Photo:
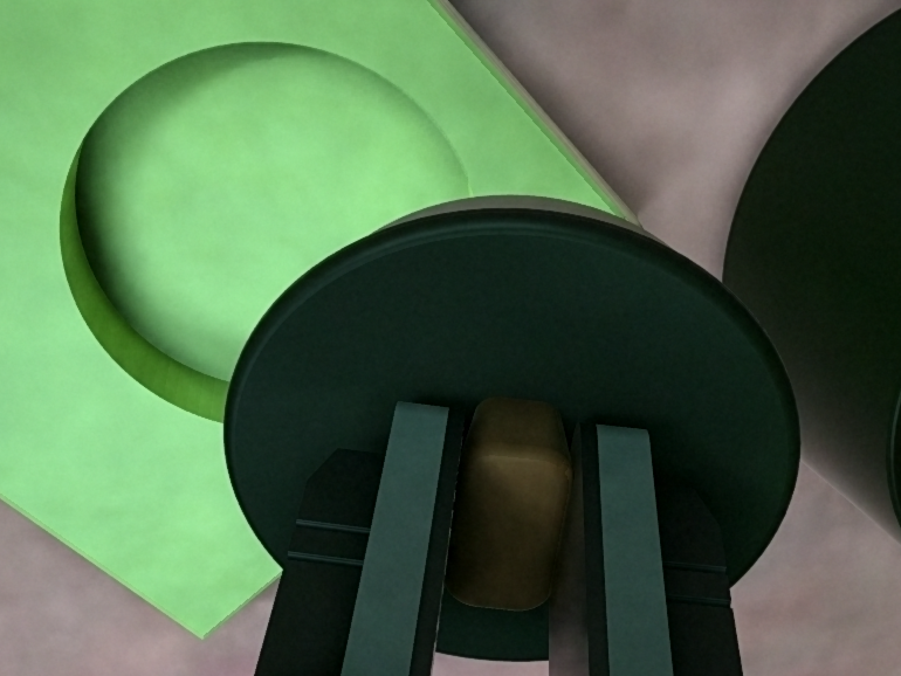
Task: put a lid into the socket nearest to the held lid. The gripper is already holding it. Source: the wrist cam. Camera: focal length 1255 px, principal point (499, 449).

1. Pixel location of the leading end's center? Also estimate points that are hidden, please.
(513, 395)
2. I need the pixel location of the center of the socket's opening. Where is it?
(275, 252)
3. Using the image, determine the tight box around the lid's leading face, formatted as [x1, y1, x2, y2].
[287, 191, 741, 557]
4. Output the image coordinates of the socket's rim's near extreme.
(243, 42)
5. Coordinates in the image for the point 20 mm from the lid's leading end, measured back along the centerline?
(507, 514)
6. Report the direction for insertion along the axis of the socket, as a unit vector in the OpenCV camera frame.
[-0.13, -0.52, 0.85]
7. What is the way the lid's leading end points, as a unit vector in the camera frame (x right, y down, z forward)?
[0.04, -0.63, 0.77]
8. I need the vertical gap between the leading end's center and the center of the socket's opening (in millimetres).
55.3 mm
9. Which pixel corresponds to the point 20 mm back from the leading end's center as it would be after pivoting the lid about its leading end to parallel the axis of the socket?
(541, 491)
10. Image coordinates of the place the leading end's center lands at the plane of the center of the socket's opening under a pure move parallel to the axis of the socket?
(462, 218)
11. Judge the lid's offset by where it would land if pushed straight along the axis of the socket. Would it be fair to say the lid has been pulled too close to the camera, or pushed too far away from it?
pulled
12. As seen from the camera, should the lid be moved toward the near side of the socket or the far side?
far
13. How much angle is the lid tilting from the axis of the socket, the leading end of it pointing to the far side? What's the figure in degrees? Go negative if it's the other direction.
-8
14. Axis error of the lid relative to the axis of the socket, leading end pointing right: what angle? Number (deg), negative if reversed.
10
